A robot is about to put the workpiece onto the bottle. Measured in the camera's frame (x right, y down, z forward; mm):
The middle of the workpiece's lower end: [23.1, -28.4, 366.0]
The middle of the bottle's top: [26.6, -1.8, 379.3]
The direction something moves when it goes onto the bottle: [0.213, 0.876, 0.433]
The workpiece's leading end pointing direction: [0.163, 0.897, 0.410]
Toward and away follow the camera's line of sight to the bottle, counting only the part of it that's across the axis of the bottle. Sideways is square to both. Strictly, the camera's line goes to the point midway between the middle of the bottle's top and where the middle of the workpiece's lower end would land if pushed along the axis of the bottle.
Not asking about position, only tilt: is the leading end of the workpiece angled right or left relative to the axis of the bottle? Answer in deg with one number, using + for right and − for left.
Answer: -3
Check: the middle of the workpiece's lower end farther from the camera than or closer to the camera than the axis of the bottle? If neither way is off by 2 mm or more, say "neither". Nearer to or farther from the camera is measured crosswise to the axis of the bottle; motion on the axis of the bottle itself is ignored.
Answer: neither
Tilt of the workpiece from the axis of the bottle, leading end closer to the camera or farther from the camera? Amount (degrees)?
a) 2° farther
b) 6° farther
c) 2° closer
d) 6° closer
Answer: c
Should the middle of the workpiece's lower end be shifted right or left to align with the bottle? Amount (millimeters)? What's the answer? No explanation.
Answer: Left, 2.9 mm
